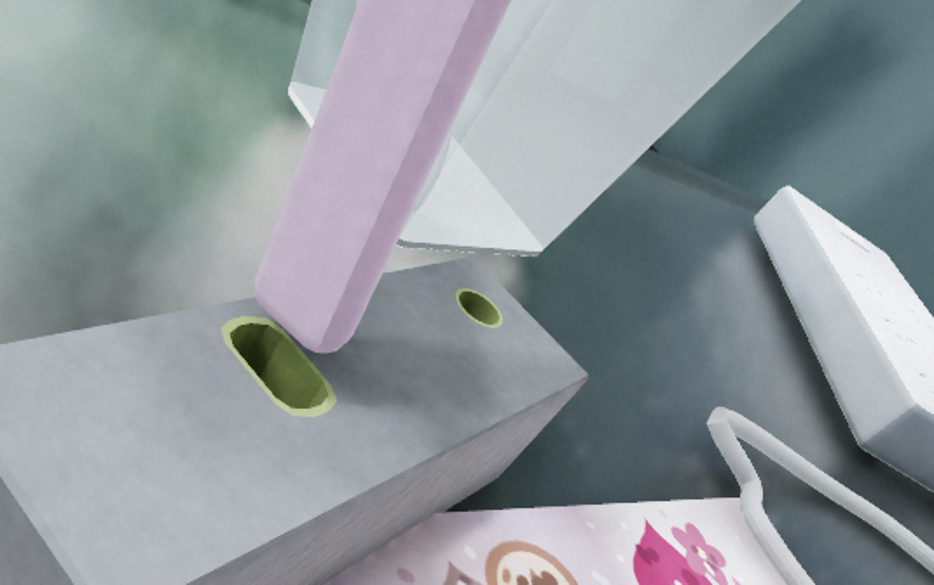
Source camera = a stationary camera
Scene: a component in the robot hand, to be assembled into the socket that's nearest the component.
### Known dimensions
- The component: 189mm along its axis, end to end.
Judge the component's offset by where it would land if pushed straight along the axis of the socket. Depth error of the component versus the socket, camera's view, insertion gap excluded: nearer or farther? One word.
farther
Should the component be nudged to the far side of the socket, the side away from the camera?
No
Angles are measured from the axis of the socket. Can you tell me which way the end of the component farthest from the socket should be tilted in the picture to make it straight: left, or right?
Right
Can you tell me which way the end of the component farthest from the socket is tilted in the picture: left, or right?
Left
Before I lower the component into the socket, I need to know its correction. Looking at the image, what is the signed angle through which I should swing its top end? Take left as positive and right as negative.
-6°
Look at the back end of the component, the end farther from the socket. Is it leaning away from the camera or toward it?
Away
